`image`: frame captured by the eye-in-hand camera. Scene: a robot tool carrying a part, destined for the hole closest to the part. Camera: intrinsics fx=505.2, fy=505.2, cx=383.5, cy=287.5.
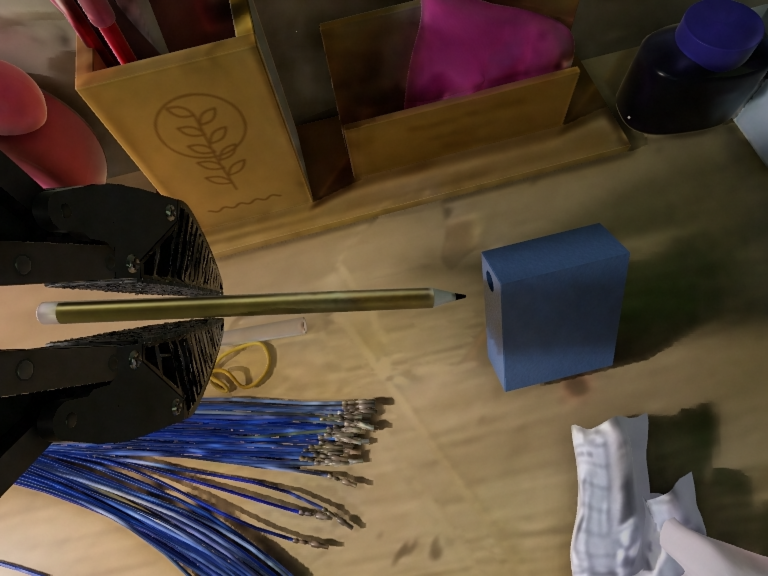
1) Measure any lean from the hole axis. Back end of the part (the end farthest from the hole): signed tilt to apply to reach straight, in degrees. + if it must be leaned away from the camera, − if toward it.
5°
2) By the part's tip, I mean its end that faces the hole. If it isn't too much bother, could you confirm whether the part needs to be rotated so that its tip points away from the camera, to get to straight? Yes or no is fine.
No
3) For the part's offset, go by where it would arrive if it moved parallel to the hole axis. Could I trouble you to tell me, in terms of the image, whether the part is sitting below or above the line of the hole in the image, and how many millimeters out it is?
Below, 3.7 mm
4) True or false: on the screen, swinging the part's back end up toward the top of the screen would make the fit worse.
True
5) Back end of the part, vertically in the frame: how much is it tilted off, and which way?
11°, up
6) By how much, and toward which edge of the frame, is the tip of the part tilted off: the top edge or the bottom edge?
11° toward the bottom edge
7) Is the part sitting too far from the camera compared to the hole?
No
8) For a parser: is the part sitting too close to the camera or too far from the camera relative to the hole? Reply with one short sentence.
It is too close to the camera.
